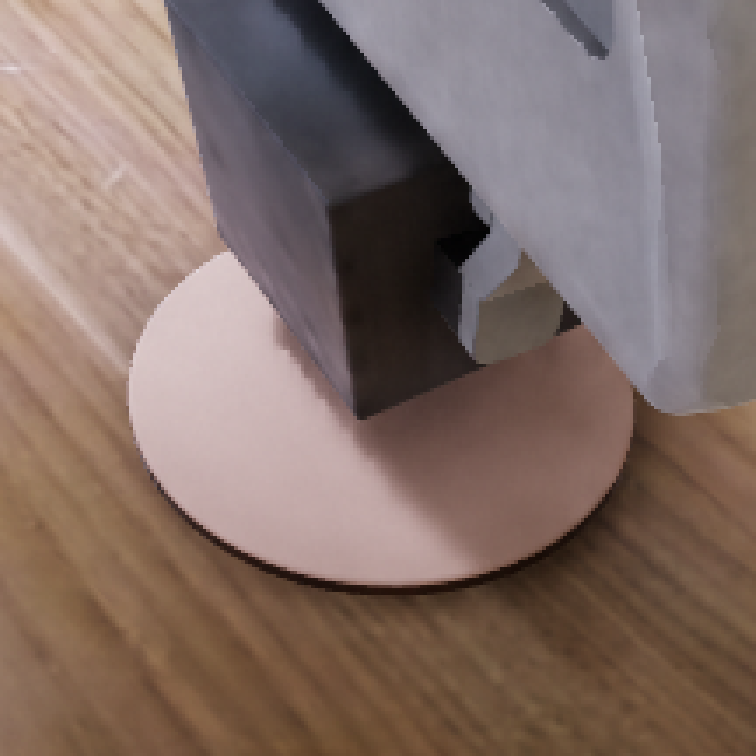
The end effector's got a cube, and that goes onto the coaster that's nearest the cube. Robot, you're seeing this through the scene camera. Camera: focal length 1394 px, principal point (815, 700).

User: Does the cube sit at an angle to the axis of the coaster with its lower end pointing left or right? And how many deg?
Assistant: right, 1 deg
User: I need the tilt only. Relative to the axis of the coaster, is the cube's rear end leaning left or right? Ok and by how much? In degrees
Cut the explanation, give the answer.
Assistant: left, 1 deg
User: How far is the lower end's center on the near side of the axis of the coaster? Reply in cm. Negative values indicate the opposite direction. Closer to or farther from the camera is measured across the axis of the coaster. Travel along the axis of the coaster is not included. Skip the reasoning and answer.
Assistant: -1.4
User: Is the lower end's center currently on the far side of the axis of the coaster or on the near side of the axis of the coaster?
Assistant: far side
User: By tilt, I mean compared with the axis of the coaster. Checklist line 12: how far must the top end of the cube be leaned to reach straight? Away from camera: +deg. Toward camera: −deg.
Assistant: 4°
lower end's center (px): (414, 277)
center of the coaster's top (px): (392, 384)
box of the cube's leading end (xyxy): [216, 147, 605, 425]
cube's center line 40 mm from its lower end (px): (402, 112)
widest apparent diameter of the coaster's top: 509 px
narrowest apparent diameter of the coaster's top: 368 px
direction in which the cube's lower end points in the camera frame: [-0.20, 0.45, 0.87]
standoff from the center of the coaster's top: 1.6 cm
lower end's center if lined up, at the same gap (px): (389, 326)
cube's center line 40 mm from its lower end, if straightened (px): (408, 103)
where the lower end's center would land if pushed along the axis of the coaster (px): (416, 335)
